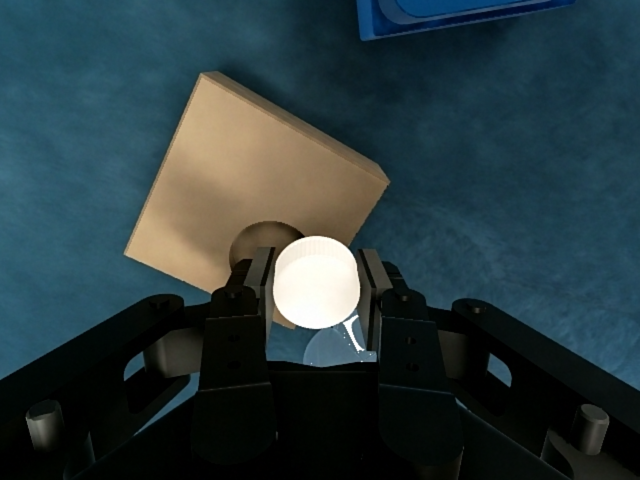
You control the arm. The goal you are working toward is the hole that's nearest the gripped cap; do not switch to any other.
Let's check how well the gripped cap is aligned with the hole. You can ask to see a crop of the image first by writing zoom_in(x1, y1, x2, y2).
zoom_in(180, 90, 430, 340)
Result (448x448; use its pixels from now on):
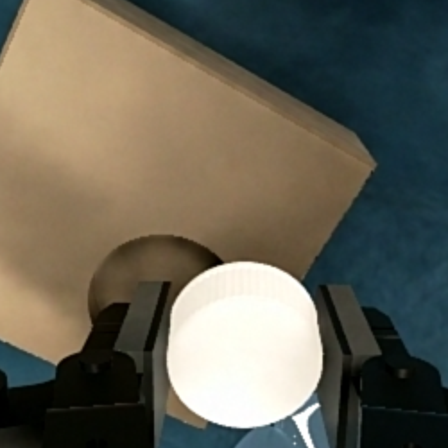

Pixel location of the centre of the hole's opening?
[163, 305]

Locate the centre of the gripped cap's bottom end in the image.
[243, 328]

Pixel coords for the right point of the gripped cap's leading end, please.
[317, 332]

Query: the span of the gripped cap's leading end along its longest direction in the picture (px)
149 px

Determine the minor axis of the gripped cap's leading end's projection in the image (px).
128 px

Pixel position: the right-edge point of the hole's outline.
[239, 309]

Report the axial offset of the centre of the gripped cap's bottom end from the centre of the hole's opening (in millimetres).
6 mm

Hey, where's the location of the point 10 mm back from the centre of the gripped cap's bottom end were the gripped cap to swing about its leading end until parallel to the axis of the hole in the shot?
[245, 352]

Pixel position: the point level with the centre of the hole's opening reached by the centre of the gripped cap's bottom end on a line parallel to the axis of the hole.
[243, 315]

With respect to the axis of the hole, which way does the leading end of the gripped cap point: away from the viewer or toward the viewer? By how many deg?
toward, 2°

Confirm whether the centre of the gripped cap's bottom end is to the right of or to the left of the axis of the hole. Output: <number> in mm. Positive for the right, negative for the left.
18

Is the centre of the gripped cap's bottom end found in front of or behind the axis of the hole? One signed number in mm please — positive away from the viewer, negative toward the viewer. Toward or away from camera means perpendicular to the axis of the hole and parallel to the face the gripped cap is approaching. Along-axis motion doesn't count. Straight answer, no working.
1

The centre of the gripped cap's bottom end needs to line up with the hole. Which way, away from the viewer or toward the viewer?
toward

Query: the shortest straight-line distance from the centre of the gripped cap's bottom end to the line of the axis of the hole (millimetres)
18 mm
